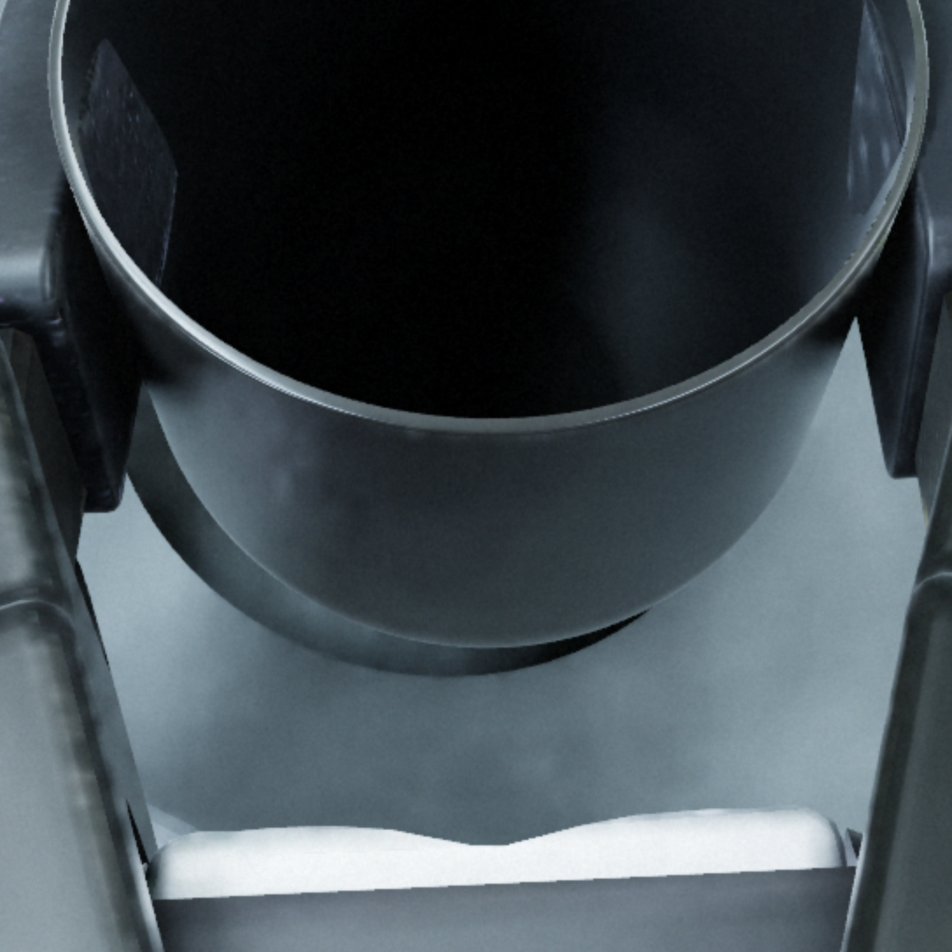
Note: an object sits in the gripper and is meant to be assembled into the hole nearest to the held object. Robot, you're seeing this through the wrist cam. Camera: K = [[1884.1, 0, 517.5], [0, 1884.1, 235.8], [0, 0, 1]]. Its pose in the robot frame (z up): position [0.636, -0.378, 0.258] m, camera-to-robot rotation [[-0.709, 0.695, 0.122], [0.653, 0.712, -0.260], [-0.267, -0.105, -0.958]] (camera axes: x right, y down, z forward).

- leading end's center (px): (486, 406)
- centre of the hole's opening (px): (439, 351)
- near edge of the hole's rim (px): (330, 657)
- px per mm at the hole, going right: 11.4
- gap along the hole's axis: 0.0043 m
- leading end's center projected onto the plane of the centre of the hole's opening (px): (478, 425)
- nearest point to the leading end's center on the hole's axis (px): (445, 330)
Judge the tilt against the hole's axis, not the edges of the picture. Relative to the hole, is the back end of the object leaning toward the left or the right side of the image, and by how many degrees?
Toward the left side, 9 degrees
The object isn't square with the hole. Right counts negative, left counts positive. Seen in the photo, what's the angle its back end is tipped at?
9°
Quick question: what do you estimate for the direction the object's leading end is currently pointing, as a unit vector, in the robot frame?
[0.47, 0.12, -0.88]
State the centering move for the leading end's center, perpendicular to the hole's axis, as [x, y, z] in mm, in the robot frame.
[-1.5, -7.5, -1.0]
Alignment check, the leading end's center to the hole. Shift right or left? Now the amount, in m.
left, 0.0054 m
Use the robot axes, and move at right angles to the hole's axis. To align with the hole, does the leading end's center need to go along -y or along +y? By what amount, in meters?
-y, 0.0075 m
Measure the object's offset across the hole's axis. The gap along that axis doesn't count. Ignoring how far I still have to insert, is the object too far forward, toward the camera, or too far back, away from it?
It's too far forward.
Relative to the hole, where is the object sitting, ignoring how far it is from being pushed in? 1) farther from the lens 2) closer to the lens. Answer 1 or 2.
2
